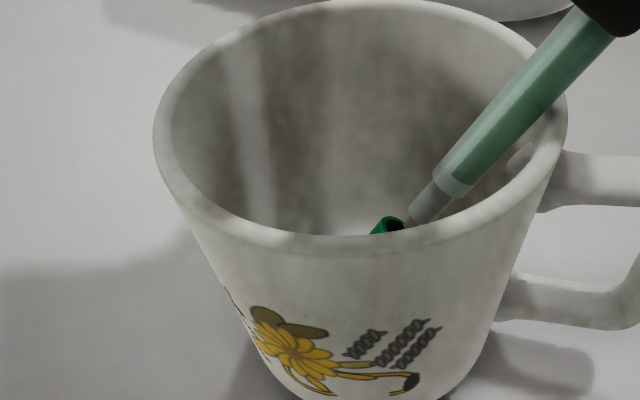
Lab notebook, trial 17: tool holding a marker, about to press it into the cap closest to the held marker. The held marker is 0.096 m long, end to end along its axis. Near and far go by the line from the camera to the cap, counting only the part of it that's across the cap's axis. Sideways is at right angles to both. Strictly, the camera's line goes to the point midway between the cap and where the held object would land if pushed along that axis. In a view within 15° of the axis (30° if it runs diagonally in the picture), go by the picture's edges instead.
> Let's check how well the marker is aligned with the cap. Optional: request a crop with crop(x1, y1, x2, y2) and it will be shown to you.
crop(340, 130, 500, 290)
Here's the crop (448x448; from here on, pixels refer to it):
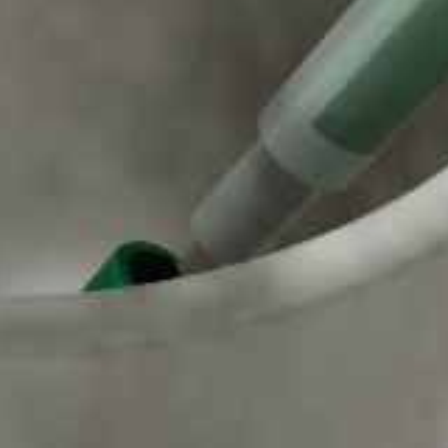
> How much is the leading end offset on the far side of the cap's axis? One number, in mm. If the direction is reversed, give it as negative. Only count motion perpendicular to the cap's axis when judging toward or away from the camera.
-2.5
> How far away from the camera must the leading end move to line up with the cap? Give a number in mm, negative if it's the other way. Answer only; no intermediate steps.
2.5
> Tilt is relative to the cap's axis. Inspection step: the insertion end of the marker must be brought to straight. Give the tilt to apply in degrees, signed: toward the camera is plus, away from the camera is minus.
2°
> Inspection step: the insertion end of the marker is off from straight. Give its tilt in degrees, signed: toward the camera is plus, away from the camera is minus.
-2°
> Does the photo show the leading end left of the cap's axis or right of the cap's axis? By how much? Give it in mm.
Right, 1.8 mm
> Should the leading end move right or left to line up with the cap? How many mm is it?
Left, 1.8 mm
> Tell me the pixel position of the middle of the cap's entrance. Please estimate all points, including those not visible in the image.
[159, 279]
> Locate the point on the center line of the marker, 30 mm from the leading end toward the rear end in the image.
[364, 82]
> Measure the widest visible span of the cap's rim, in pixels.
75 px
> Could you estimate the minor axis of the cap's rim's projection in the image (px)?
44 px
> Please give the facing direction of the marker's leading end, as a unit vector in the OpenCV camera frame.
[-0.45, 0.62, 0.64]
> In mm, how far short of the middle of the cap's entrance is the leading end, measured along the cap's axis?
2.1 mm
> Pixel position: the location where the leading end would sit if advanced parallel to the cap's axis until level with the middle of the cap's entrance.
[162, 303]
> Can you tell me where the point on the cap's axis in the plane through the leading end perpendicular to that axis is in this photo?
[171, 266]
